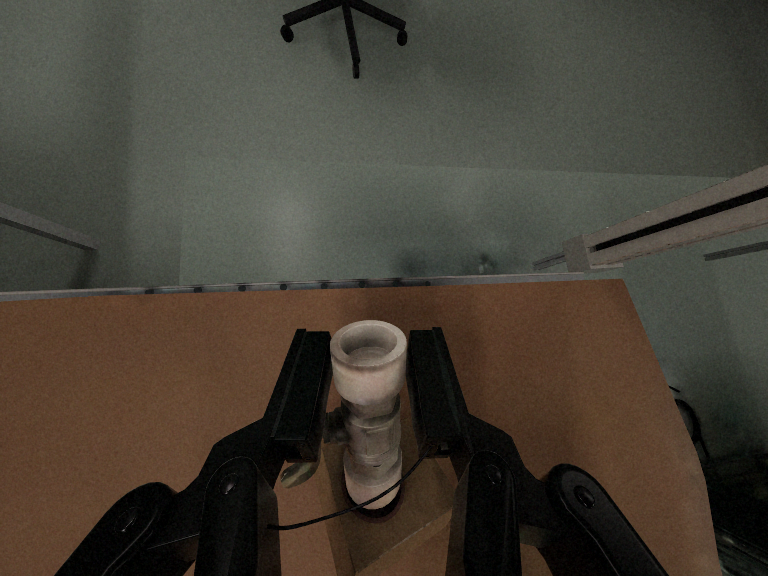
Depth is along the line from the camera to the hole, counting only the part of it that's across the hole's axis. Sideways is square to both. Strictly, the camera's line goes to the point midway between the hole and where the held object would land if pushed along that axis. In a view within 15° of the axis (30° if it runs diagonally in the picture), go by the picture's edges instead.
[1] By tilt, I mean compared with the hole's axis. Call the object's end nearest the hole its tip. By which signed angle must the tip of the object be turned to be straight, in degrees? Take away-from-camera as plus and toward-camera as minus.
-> -6.2°

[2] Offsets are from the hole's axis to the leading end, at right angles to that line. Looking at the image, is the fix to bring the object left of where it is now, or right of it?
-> The fix is to bring it right.

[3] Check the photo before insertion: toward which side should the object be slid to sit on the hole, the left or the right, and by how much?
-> The right, 1.3 mm

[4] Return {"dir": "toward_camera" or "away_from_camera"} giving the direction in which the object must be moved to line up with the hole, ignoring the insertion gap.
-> {"dir": "away_from_camera"}

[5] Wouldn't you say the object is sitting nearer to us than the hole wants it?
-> Yes

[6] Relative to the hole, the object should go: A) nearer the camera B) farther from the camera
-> B

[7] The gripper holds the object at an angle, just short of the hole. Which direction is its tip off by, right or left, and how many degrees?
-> Right, 13.3 degrees
